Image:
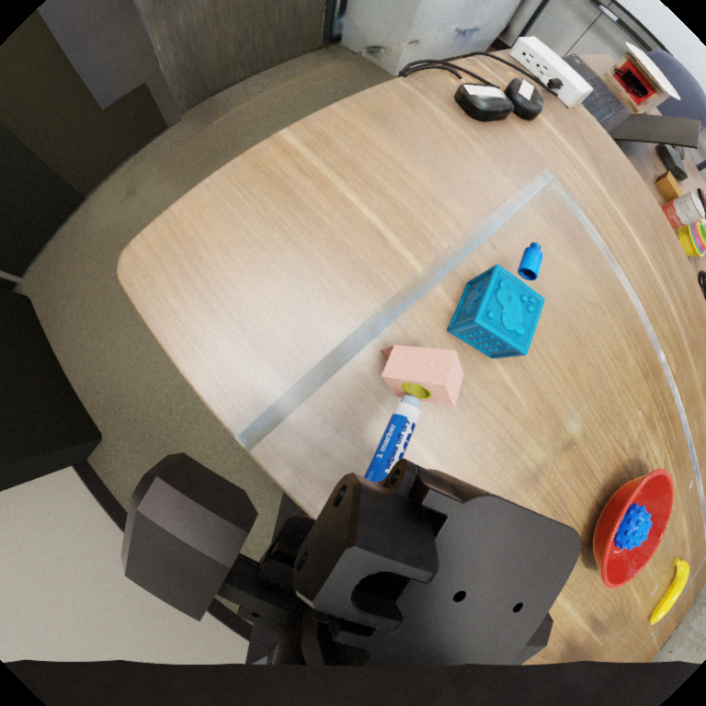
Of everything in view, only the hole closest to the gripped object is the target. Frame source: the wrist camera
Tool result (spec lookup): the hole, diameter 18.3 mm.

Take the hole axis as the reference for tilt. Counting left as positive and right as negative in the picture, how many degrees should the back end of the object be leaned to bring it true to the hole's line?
-2°
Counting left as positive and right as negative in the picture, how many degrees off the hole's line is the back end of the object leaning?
2°
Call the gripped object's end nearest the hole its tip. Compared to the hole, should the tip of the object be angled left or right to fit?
Left.
